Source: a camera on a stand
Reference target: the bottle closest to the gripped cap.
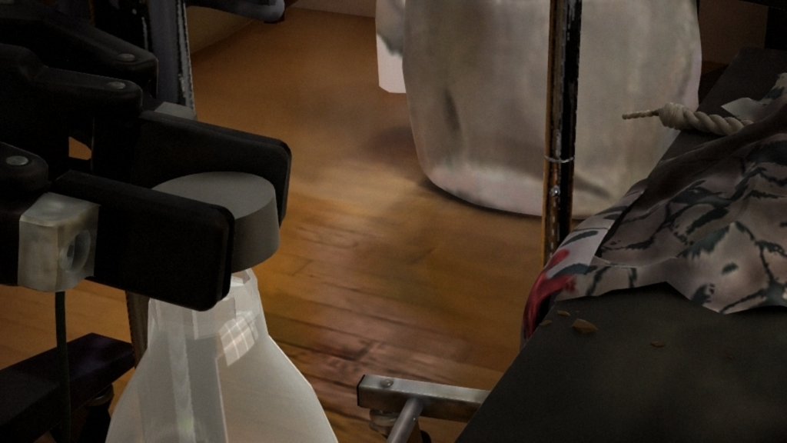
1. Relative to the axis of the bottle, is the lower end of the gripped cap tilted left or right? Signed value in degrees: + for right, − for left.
2
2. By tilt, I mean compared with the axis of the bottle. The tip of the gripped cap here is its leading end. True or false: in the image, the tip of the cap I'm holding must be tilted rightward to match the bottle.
False
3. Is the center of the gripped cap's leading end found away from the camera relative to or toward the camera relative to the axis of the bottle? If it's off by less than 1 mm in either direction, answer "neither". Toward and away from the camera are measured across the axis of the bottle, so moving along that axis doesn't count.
toward
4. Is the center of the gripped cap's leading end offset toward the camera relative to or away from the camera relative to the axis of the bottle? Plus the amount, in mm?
toward, 3 mm
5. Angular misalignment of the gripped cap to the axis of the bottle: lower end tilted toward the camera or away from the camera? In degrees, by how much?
toward, 1 deg
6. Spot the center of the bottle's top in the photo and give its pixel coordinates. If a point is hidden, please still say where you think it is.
[202, 278]
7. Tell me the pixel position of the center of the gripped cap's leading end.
[213, 247]
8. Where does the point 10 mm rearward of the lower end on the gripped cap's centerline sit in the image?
[207, 205]
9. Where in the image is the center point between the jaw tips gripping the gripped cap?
[257, 225]
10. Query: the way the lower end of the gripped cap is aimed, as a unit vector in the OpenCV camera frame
[0.06, 0.91, 0.41]
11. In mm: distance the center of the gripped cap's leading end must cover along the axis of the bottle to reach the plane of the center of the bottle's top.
9 mm
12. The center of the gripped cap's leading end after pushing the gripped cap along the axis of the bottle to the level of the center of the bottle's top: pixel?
[216, 282]
